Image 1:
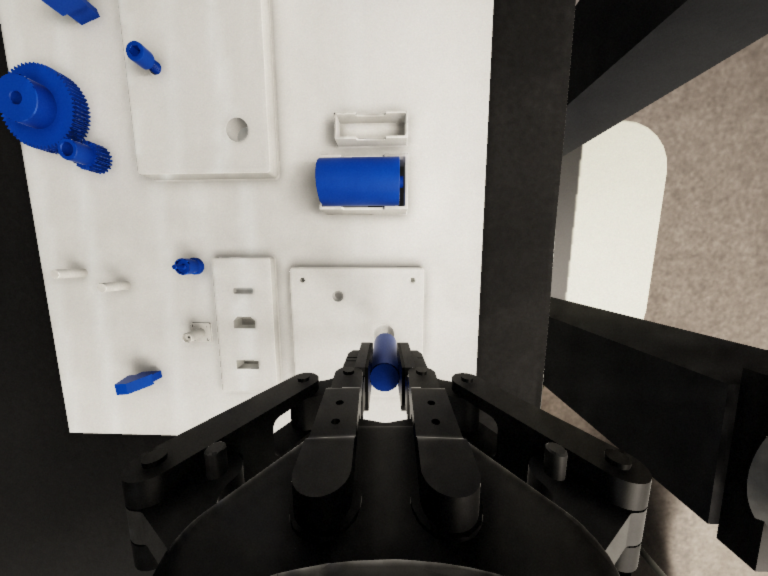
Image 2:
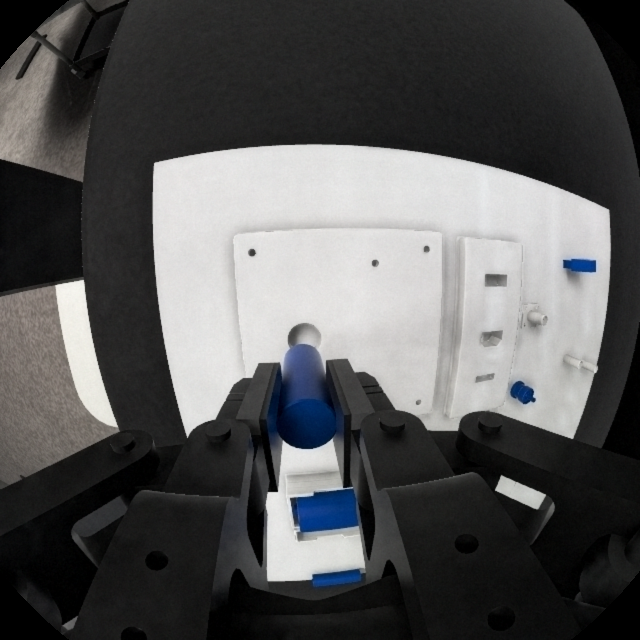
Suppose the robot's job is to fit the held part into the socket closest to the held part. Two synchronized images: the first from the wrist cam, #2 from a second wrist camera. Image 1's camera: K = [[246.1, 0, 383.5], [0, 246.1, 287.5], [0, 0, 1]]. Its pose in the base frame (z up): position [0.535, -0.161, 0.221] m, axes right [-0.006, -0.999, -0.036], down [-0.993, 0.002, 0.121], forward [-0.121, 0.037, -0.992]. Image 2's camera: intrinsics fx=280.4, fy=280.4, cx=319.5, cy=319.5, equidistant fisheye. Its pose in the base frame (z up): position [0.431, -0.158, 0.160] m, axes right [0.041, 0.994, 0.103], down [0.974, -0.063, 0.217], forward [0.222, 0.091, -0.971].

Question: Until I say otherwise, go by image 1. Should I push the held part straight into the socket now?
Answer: Not yet. Move the held part 2.1 mm to the left and 1.9 mm away from the viewer. Then slide it straight in.
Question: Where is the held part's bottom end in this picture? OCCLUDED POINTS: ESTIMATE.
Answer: (385, 343)
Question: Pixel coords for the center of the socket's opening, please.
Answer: (383, 334)
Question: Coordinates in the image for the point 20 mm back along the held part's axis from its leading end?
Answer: (385, 354)
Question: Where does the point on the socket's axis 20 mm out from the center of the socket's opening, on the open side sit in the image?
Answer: (382, 342)
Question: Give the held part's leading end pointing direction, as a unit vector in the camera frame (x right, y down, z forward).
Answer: [0.01, -0.14, 0.99]
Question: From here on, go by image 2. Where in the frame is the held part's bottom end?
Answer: (302, 361)
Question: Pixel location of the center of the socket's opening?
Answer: (304, 339)
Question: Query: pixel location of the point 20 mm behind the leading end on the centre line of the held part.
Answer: (304, 381)
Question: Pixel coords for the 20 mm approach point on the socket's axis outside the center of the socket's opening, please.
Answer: (307, 352)
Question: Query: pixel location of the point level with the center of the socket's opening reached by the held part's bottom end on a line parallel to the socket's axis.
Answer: (300, 343)
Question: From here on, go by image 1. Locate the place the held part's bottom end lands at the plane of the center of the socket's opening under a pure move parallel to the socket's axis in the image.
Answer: (386, 332)
